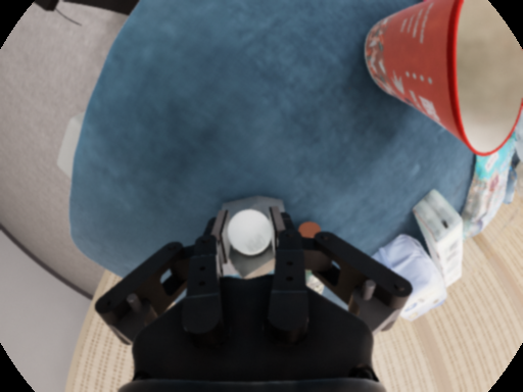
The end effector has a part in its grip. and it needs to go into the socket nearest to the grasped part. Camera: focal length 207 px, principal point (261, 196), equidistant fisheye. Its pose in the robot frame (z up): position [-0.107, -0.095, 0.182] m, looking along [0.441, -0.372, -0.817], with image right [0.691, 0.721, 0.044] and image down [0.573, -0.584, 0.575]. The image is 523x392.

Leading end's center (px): (250, 234)
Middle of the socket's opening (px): (251, 239)
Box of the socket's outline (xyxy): [231, 222, 272, 258]
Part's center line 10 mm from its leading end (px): (249, 232)
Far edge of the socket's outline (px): (247, 223)
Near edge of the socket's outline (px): (256, 257)
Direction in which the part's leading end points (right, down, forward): [0.01, 0.32, 0.95]
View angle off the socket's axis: 31 deg
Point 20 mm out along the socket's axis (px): (247, 225)
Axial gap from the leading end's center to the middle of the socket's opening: 7.4 mm
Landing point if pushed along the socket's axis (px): (252, 239)
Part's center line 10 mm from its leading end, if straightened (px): (248, 227)
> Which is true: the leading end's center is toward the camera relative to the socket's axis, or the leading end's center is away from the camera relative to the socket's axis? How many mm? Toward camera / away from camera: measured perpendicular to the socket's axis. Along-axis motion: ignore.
Away, 0.2 mm
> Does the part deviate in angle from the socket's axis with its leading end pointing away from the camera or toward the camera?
Away
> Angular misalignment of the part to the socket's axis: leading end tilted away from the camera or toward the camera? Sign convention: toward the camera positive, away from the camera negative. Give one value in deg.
-24
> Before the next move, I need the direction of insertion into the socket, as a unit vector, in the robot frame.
[0.78, -0.59, -0.22]
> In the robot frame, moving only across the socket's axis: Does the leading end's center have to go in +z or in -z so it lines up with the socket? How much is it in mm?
+z, 0.3 mm
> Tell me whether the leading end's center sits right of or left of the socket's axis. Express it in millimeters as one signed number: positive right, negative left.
0.2
